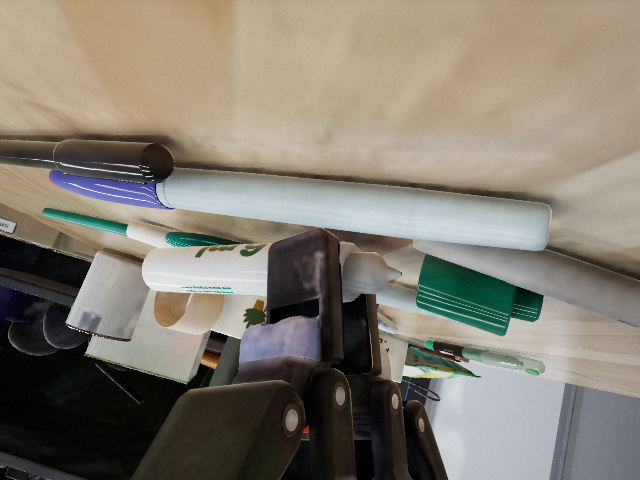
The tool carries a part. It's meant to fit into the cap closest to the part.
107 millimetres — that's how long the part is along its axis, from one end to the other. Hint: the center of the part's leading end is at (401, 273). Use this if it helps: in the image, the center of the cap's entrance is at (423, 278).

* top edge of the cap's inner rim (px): (428, 252)
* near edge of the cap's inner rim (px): (419, 277)
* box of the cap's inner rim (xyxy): [416, 252, 429, 304]
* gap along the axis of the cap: 6.0 mm
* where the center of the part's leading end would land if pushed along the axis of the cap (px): (423, 278)
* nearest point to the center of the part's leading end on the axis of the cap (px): (401, 273)
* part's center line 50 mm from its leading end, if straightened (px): (245, 240)
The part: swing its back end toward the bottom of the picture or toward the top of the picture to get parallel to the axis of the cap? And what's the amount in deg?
up, 10°
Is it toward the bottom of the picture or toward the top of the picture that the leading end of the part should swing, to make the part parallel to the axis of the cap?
down
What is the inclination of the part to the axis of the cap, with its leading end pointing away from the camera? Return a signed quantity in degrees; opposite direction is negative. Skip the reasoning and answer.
-14
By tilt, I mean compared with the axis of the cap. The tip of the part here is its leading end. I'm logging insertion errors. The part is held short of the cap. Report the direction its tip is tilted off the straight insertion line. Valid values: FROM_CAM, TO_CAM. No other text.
TO_CAM
